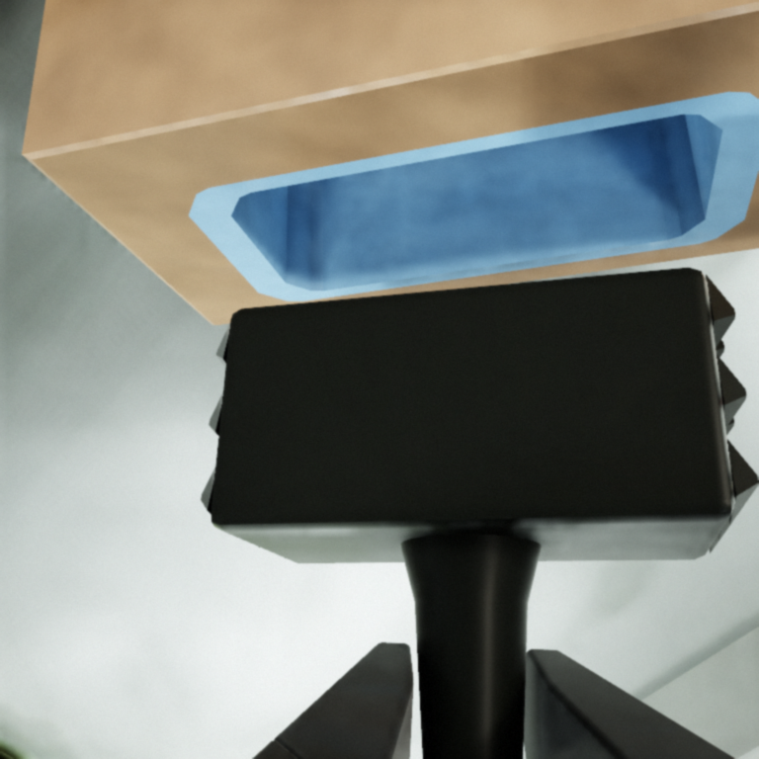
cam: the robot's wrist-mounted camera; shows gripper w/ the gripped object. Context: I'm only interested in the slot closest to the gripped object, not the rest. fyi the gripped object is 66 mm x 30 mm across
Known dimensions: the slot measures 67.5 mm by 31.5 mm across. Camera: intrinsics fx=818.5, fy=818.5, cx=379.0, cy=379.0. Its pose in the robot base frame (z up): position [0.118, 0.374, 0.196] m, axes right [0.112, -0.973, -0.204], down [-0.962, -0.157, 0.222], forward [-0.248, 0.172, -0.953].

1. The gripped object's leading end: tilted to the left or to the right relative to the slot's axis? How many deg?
right, 3°

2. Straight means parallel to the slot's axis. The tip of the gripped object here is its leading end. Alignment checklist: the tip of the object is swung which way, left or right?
right

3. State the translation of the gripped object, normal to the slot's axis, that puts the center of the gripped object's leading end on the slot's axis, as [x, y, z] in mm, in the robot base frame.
[0.2, -1.8, -0.5]

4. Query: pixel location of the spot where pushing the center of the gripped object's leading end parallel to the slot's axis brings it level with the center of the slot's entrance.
(459, 217)

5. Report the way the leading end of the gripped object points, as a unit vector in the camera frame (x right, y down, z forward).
[0.03, -0.93, 0.36]

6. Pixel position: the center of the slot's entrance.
(472, 217)

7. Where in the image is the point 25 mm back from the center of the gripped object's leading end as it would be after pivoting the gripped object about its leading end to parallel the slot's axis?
(480, 507)

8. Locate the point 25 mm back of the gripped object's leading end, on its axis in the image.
(469, 507)

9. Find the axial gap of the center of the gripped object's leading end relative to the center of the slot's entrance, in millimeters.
18.5 mm
